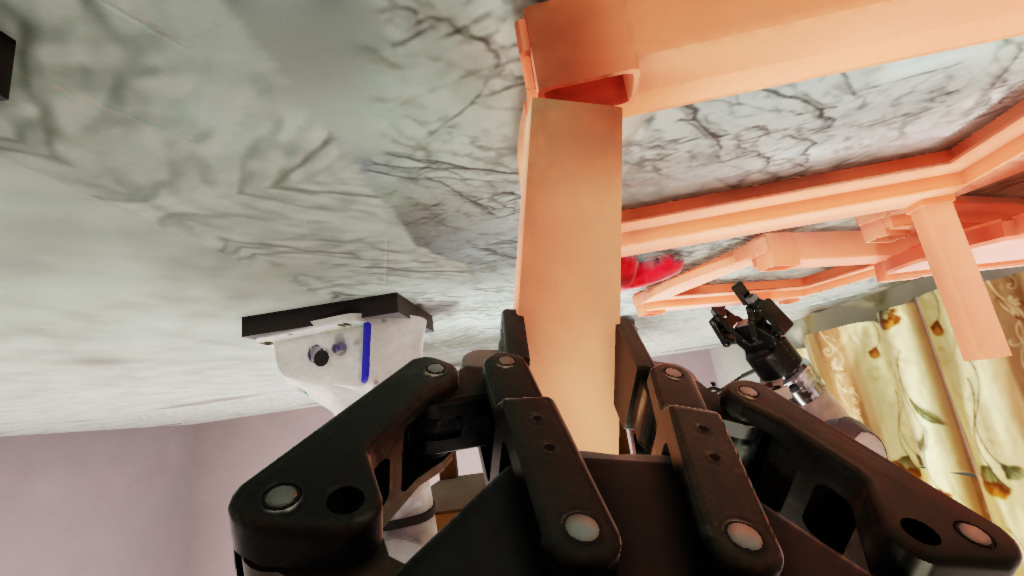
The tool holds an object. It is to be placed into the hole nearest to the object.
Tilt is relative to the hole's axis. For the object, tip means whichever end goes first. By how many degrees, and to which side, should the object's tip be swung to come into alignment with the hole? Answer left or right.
11 degrees, left

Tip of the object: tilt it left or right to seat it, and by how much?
Left by 11°

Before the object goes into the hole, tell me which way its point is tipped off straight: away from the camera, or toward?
Away

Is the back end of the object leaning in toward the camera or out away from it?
toward

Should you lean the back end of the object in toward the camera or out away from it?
away

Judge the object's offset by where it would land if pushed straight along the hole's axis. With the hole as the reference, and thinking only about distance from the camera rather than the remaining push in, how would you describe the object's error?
Closer to the camera than the target

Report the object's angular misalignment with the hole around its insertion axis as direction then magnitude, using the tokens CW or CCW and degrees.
CW 14

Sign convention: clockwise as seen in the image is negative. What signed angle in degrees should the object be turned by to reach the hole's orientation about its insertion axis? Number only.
14

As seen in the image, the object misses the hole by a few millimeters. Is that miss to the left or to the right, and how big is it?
To the left, 7.6 mm

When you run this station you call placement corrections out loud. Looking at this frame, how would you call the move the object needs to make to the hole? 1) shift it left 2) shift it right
2

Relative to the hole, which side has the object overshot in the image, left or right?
Left
